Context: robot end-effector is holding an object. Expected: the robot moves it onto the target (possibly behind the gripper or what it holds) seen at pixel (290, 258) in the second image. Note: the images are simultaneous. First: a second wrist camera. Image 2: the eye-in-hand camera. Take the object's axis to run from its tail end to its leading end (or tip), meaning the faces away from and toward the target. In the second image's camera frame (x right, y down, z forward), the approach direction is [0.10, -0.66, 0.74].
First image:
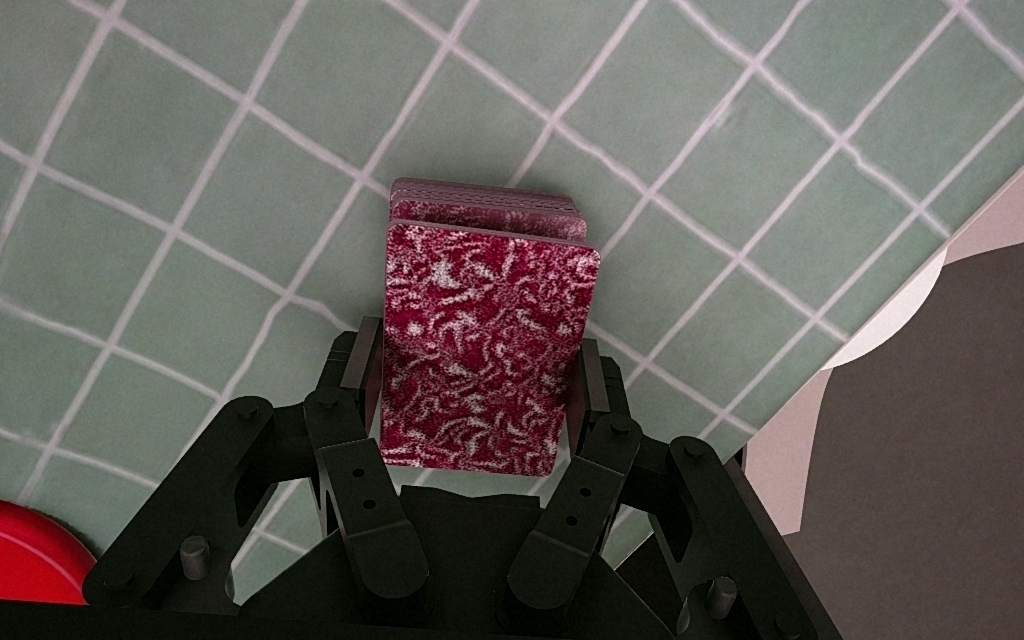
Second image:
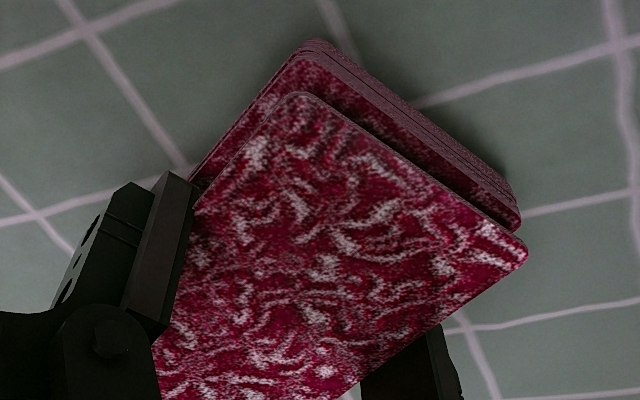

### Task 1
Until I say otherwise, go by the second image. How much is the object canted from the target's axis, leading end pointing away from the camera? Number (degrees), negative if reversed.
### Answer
5

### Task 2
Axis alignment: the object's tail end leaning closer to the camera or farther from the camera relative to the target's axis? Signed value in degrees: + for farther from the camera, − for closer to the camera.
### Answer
-5

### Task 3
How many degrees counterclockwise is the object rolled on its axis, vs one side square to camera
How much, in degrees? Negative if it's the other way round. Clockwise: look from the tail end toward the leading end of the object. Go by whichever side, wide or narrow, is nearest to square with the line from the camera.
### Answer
-35

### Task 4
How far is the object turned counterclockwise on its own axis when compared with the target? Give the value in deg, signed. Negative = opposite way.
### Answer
0

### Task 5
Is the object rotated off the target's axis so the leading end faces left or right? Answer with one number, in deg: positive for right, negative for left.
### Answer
-7

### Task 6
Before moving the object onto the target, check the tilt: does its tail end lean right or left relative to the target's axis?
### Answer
Right
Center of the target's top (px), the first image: (477, 339)
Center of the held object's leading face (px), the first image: (478, 358)
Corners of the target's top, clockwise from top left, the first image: (391, 196), (589, 215), (548, 456), (380, 447)
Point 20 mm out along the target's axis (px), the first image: (479, 369)
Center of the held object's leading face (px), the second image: (281, 304)
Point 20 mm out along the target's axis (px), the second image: (276, 329)
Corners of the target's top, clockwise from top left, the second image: (302, 47), (532, 219), (283, 383), (96, 289)
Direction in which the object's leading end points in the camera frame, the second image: [-0.03, -0.61, 0.79]
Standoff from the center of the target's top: 13 mm
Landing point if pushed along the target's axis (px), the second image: (290, 258)
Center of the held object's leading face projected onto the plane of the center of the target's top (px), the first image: (477, 338)

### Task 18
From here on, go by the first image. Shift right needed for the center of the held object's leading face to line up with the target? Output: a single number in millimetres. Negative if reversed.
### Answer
0
